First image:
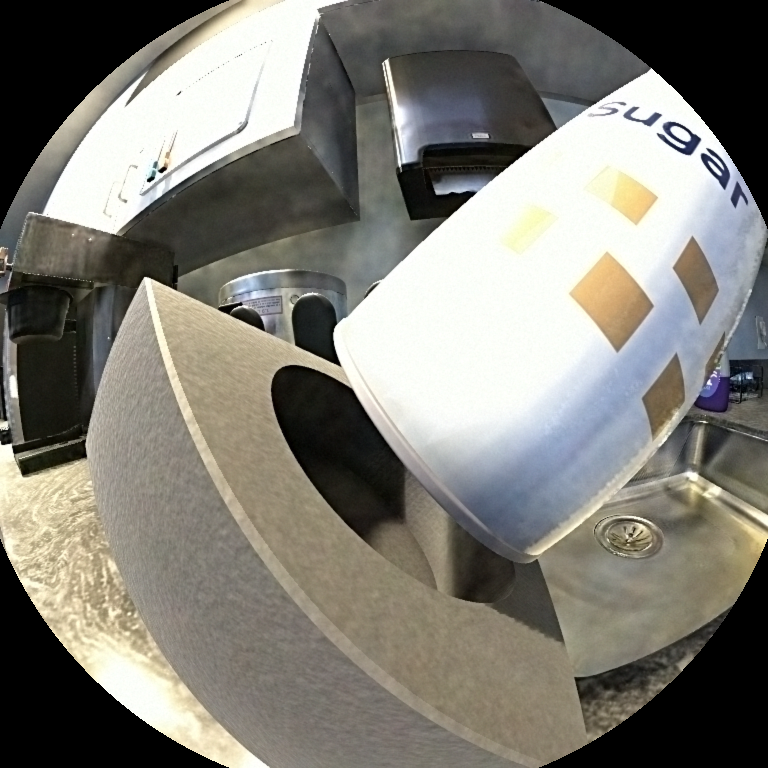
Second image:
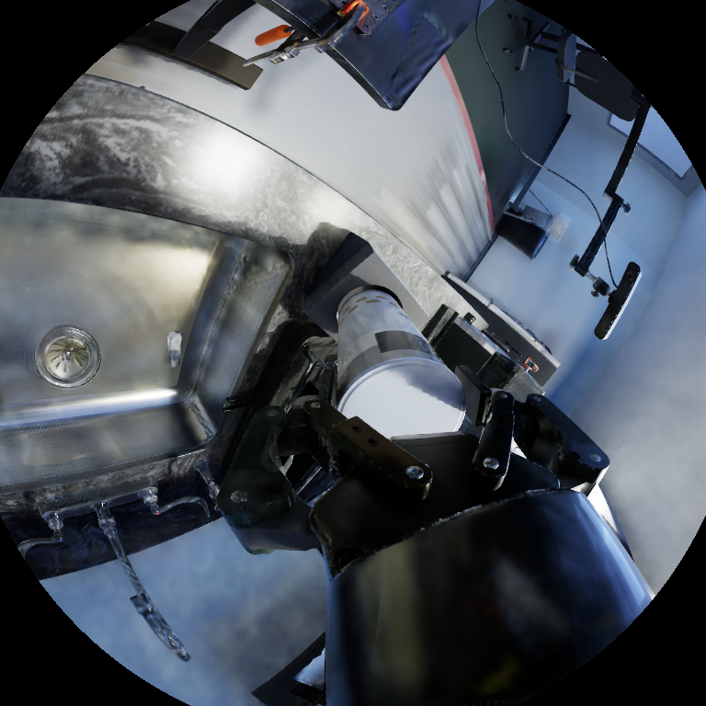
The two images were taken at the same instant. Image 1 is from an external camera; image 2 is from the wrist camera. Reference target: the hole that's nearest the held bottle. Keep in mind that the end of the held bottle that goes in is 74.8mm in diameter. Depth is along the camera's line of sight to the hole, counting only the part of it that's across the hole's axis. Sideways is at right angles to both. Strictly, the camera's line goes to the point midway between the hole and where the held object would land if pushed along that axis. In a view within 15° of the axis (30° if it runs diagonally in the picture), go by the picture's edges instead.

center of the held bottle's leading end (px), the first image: [449, 431]
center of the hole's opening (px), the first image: [408, 467]
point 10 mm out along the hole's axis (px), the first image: [435, 439]
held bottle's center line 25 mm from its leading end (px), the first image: [523, 363]
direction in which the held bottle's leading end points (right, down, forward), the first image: [-0.70, 0.67, 0.25]
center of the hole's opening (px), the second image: [370, 316]
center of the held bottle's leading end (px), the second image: [370, 321]
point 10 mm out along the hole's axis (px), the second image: [371, 320]
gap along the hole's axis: 1.4 cm
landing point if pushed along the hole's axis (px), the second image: [369, 316]
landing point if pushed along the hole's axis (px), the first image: [411, 470]
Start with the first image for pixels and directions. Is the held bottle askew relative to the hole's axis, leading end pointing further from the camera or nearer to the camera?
further
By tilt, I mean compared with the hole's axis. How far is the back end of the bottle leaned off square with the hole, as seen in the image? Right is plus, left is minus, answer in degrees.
7°
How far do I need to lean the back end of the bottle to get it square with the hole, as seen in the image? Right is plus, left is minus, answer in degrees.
-7°
